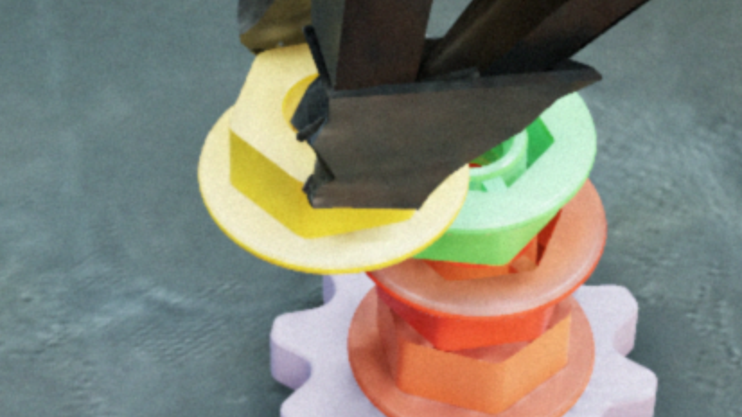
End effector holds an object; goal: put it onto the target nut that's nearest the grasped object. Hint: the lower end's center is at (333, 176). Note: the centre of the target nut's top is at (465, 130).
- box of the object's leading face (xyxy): [198, 81, 469, 278]
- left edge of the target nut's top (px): (332, 126)
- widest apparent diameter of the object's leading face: 270 px
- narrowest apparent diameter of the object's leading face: 196 px
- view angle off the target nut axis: 45 deg
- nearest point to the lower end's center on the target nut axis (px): (466, 109)
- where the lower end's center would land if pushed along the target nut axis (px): (333, 198)
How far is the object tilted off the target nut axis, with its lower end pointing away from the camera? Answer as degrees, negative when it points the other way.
1
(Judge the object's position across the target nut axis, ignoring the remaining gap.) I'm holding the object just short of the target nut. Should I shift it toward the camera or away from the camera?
I should shift it away from the camera.
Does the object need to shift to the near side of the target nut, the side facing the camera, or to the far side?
far
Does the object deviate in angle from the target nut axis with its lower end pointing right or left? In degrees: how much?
0 deg
